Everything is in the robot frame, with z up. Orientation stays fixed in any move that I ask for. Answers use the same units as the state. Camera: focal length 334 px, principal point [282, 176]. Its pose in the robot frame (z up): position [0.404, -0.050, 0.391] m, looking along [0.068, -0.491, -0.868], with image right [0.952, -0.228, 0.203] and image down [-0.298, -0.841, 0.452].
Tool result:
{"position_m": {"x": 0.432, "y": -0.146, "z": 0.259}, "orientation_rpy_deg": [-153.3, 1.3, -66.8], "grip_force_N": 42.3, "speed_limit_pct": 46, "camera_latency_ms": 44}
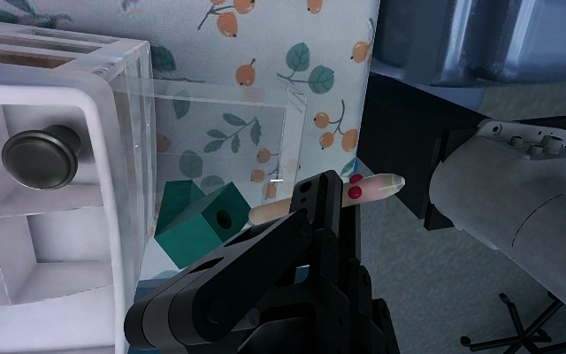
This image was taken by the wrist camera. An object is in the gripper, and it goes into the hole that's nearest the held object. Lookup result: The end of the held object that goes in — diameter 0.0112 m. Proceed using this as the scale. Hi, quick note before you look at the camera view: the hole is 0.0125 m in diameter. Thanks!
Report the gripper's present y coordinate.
-0.146 m
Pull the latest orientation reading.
[-153.3, 1.3, -66.8]
